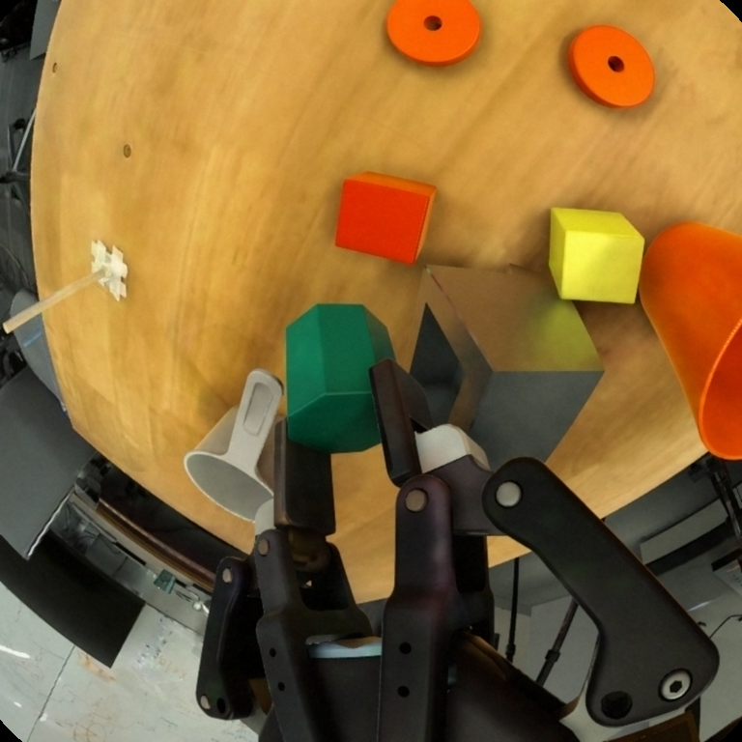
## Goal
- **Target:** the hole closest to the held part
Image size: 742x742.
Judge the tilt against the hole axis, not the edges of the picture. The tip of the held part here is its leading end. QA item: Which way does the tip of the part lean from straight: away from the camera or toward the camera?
The tip leans 3° away from the camera.

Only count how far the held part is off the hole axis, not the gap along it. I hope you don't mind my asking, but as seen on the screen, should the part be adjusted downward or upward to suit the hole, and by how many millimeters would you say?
Downward, 0.6 mm

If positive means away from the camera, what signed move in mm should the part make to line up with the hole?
-2.0 mm
